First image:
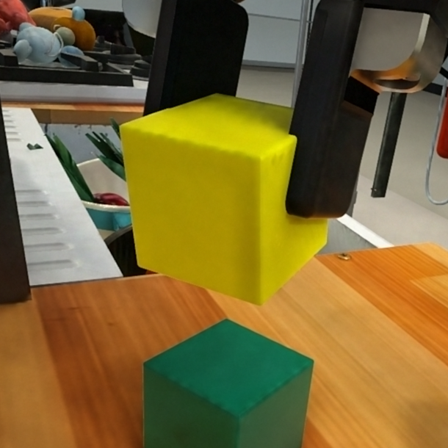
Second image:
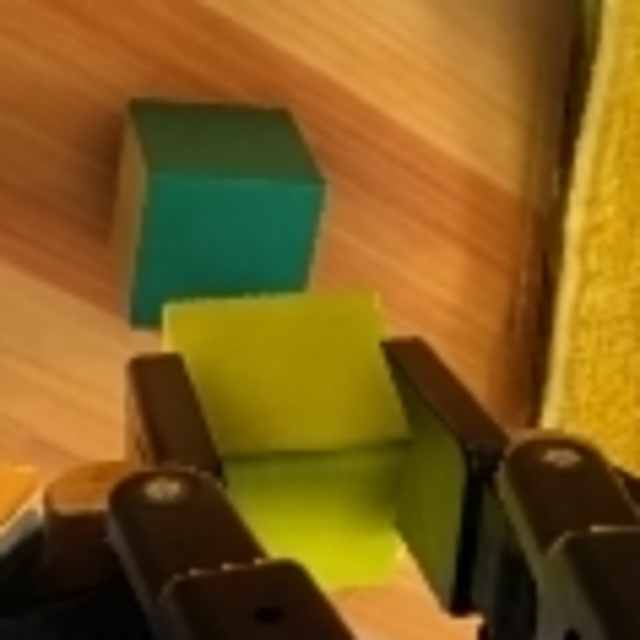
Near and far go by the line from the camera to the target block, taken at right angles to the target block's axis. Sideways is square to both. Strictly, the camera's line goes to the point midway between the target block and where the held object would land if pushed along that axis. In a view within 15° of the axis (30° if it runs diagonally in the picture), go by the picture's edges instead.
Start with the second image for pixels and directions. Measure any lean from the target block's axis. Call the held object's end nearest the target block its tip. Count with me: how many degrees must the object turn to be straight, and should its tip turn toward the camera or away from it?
6 degrees, away from the camera.

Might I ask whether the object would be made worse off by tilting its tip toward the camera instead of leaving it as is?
Yes

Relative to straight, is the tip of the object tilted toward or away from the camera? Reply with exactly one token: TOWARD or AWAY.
TOWARD

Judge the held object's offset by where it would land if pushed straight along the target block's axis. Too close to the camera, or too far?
Too far.

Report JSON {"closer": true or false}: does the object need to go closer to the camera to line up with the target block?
{"closer": true}

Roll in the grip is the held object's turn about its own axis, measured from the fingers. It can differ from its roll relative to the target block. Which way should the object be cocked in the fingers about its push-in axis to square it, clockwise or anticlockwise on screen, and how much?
clockwise, 2°

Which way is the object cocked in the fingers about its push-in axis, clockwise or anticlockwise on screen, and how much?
anticlockwise, 2°

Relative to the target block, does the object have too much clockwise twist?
No.

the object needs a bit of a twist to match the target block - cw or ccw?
cw

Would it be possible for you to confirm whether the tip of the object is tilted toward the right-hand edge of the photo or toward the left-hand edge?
It is tilted toward the right-hand edge.
